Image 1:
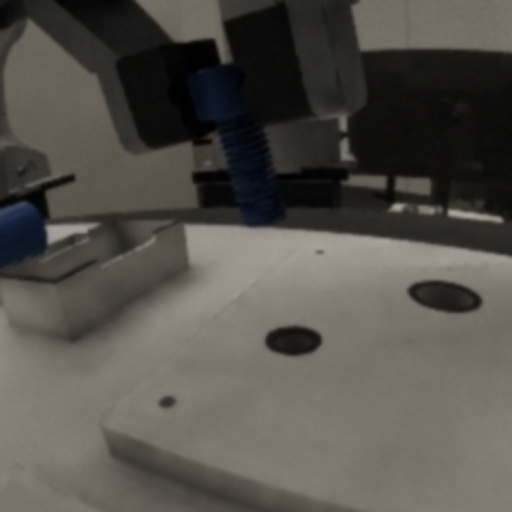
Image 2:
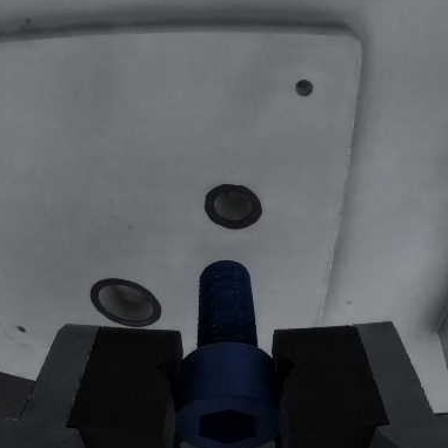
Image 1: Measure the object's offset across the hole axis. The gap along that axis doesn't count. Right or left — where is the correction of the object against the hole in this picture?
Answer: Right
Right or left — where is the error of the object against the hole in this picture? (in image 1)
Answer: Left
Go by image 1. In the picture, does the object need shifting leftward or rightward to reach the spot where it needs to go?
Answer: It needs shifting rightward.
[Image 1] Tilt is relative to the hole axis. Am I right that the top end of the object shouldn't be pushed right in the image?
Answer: No
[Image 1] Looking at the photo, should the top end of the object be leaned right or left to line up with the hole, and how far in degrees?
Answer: Right, 10°
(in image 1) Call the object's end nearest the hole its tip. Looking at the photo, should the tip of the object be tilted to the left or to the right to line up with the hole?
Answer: To the left.
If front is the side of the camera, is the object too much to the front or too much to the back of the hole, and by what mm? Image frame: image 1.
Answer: Too much to the front, 6.0 mm.
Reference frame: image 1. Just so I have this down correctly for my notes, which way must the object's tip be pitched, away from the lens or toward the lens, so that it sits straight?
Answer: Toward
